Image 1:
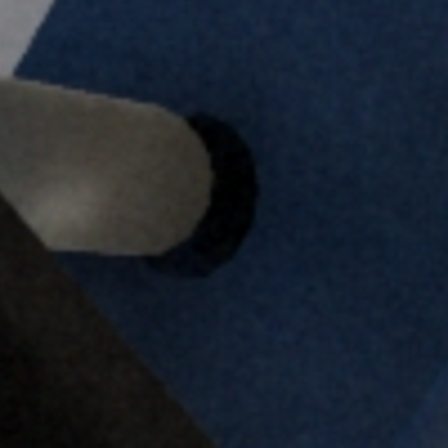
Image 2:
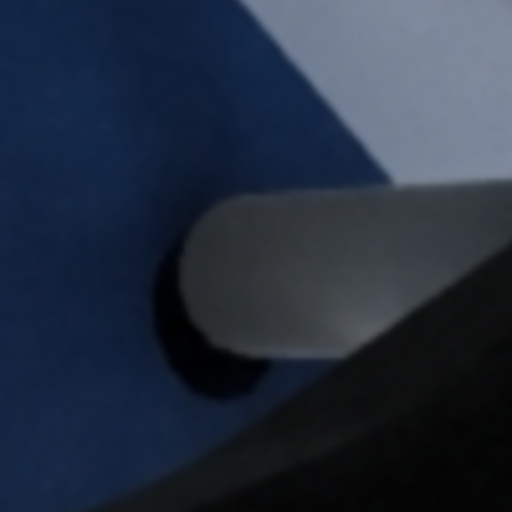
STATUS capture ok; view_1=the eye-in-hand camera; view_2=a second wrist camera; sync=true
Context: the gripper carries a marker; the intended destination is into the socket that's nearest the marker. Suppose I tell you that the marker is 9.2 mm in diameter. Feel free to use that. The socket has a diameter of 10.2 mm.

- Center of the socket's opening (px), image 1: (188, 196)
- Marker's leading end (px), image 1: (152, 181)
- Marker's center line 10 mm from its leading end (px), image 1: (58, 168)
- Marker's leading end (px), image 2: (234, 275)
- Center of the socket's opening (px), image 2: (216, 314)
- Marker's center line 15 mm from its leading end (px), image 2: (422, 271)
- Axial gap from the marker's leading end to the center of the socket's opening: 0.8 mm
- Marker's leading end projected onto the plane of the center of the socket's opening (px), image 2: (224, 277)
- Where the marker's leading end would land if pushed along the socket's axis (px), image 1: (160, 183)
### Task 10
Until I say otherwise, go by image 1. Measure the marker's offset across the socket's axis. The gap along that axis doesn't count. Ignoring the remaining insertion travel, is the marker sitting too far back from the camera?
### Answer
Yes.
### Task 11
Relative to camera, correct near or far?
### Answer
Near
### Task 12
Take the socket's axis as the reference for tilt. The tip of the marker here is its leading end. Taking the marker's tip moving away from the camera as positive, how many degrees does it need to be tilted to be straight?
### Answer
-9°
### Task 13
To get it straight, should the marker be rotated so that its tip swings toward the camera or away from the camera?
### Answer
Toward the camera
